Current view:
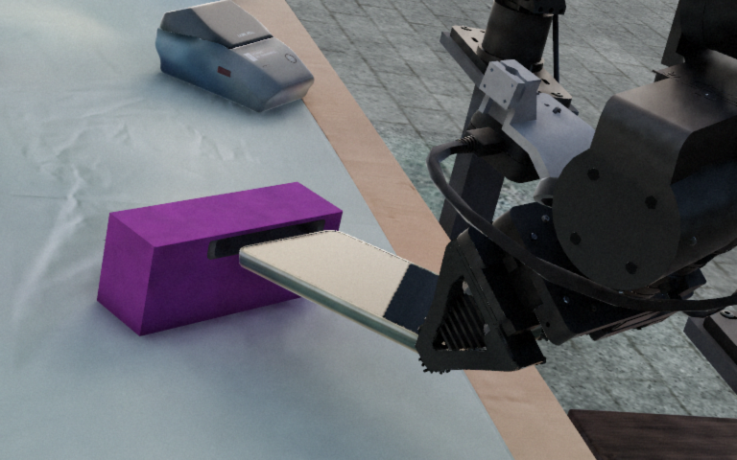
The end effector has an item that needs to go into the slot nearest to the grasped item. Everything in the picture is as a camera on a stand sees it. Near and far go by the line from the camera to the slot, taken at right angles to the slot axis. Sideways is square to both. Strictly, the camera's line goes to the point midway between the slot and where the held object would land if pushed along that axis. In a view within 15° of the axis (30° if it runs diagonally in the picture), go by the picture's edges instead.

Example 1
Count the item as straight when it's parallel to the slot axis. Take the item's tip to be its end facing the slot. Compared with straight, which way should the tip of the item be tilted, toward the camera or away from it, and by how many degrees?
Toward the camera, 5.1°
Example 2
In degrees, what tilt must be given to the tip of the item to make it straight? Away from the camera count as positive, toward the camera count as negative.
-5.1°
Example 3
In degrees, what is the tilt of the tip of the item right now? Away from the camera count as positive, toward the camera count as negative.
+5.1°
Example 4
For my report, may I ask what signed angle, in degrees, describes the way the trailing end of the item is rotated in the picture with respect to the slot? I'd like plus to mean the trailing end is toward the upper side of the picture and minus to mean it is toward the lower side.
+7.0°
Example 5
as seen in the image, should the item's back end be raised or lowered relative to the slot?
it should be lowered.
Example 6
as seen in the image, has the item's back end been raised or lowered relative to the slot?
it's been raised.
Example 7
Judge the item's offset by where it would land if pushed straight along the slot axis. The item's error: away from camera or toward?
Away from the camera.
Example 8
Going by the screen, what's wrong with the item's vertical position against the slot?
It's high
